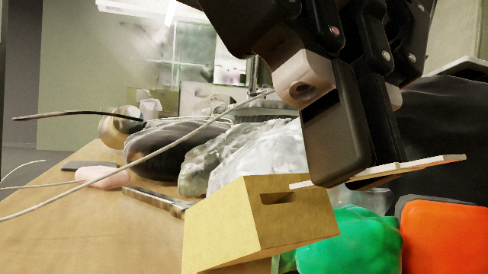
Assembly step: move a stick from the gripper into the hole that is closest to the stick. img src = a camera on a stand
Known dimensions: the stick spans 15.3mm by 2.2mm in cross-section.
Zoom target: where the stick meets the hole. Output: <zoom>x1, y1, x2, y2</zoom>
<zoom>220, 54, 440, 274</zoom>
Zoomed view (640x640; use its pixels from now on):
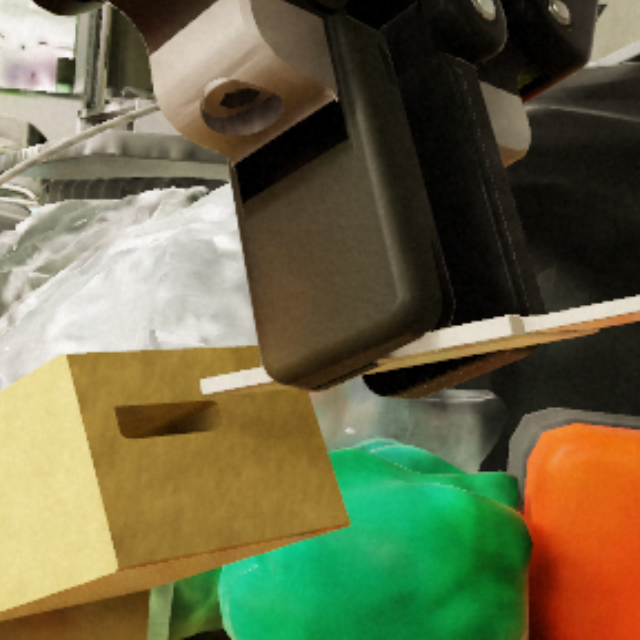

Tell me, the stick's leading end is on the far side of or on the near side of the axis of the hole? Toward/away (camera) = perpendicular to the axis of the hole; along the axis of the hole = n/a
Far side

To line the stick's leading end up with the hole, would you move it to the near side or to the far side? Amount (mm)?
8.4 mm to the near side

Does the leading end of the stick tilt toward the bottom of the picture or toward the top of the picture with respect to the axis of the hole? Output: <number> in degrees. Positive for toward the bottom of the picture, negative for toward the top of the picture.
-10

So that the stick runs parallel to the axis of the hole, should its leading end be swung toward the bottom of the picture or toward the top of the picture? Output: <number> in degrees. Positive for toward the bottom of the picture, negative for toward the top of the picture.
10

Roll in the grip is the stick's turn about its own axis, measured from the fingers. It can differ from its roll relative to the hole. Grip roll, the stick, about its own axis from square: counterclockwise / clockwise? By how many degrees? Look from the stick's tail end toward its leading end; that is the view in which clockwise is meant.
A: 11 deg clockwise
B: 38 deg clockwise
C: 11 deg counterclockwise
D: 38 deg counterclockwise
C

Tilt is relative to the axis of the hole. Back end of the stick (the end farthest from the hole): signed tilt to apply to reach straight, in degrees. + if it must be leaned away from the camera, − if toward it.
5°

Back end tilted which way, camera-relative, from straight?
Toward the camera.
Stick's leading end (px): (245, 384)
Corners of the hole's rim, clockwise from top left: (113, 406), (216, 398), (225, 429), (122, 440)
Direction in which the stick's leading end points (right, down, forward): [-0.55, 0.24, 0.80]
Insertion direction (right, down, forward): [-0.56, 0.42, 0.72]
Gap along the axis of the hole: 6.1 mm
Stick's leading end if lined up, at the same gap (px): (202, 403)
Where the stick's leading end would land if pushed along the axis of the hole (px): (213, 399)
